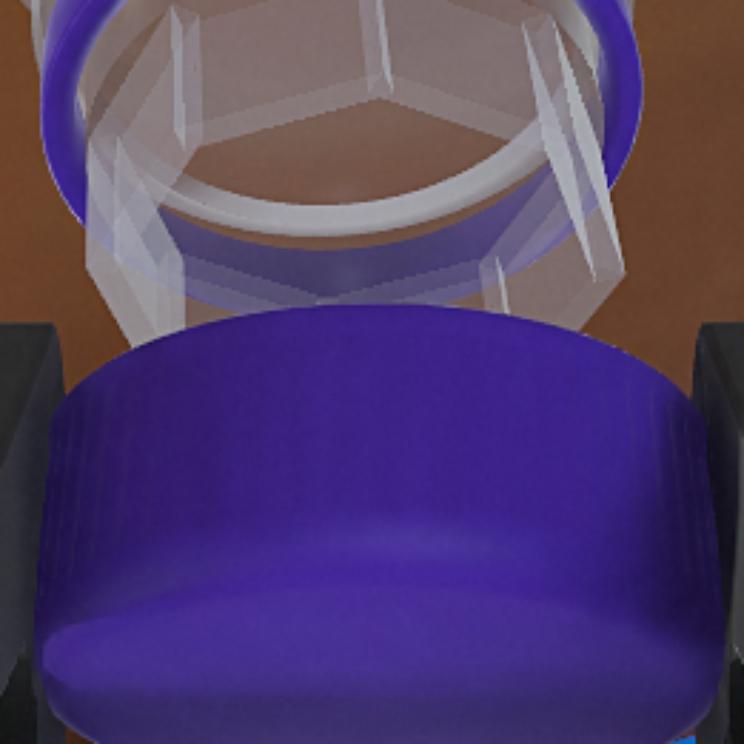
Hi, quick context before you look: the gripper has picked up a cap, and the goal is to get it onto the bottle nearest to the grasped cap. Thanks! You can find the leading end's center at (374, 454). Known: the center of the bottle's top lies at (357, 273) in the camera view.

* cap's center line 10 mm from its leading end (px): (376, 671)
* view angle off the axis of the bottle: 48 degrees
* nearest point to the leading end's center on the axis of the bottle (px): (367, 380)
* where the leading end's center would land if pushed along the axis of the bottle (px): (365, 347)
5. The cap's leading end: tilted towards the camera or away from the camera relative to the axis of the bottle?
towards
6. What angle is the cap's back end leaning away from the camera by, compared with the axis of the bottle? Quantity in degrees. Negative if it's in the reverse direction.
13
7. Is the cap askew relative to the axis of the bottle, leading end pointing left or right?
right
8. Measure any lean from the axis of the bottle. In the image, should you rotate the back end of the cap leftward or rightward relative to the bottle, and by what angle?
Rightward, 4°
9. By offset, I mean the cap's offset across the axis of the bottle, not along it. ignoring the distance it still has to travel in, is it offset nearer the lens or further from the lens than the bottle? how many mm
further from the lens, 5.2 mm
